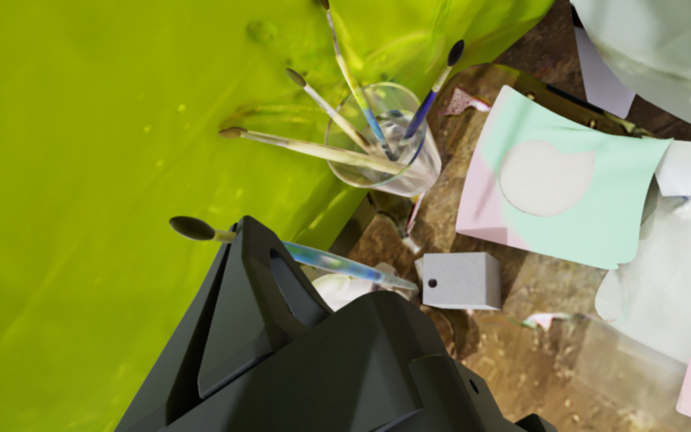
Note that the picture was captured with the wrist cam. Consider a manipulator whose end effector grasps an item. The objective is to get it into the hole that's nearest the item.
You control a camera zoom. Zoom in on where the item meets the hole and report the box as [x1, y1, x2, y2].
[340, 240, 440, 340]
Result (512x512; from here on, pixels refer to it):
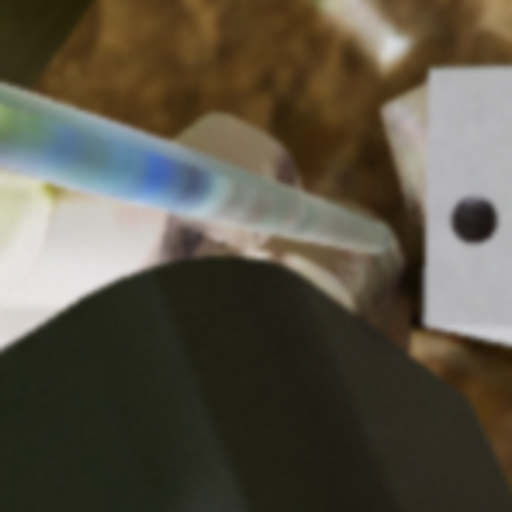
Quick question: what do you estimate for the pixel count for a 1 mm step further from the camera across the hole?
7.6
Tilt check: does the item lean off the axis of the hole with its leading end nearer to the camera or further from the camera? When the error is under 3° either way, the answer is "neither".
neither
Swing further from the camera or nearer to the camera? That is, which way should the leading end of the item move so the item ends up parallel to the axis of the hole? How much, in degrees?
1° nearer
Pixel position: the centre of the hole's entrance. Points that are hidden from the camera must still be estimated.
(474, 219)
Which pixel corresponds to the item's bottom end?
(376, 238)
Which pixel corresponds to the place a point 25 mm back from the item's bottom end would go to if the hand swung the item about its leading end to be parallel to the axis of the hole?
(296, 214)
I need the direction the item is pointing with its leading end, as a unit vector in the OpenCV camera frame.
[0.44, 0.21, 0.87]
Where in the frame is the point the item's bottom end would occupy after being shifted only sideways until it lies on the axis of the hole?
(382, 187)
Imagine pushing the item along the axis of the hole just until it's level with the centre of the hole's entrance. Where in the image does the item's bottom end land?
(469, 266)
